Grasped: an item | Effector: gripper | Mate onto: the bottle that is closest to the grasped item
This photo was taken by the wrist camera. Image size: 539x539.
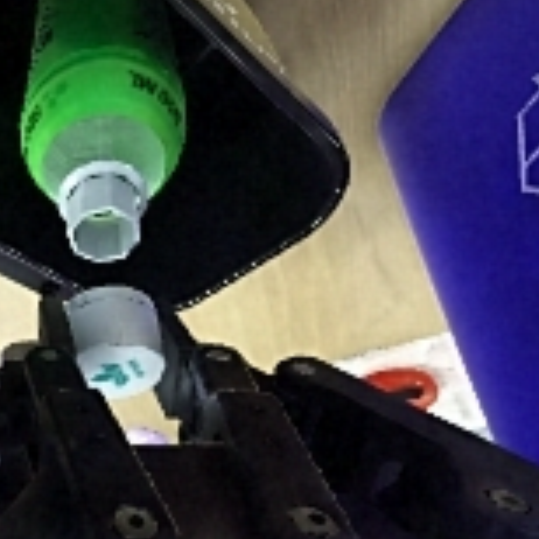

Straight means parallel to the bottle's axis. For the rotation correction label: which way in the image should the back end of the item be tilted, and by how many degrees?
Left, 6°

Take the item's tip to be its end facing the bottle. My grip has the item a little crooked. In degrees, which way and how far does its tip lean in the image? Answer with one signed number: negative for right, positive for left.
6°

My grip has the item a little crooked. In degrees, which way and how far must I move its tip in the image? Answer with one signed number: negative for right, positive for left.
-6°

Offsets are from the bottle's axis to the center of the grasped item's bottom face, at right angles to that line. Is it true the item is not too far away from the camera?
No

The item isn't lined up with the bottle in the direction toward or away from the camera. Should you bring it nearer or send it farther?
Nearer
